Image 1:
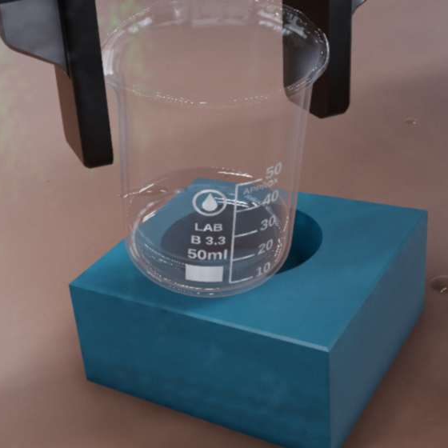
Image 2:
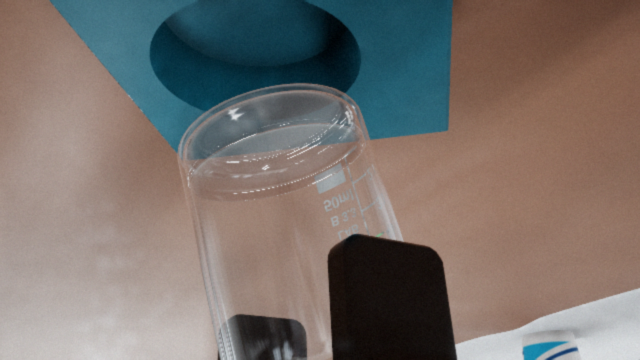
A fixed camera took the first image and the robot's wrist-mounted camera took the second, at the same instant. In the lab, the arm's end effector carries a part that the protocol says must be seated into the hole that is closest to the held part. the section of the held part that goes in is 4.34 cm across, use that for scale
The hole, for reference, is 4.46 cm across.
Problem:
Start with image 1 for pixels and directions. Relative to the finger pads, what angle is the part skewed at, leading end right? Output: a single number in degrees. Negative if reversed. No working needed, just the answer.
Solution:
1
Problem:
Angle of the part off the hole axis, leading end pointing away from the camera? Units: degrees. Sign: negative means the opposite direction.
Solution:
14
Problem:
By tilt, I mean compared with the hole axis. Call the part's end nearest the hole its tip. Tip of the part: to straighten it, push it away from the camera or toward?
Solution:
Toward
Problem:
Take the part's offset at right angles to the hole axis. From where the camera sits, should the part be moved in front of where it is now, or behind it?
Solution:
behind
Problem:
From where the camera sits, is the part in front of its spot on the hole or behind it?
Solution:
in front
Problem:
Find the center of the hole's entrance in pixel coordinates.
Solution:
(239, 237)
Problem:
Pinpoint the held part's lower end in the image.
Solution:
(205, 246)
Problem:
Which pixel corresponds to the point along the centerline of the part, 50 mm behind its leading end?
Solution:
(212, 84)
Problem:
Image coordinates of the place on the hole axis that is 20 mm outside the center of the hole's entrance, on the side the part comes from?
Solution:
(234, 173)
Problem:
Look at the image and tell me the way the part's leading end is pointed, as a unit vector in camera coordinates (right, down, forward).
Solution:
[0.07, 0.74, 0.66]
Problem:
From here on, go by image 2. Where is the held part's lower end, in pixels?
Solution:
(267, 124)
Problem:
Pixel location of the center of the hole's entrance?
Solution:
(257, 66)
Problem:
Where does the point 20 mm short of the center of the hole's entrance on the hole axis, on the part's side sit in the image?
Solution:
(255, 148)
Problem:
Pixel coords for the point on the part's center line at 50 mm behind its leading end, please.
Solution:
(324, 336)
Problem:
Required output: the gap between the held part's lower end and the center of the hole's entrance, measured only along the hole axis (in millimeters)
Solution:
5.2 mm
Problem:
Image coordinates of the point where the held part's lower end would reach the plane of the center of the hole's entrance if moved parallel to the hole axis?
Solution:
(267, 105)
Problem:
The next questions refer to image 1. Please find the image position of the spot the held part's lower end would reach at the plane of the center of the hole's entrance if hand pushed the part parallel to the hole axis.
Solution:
(207, 262)
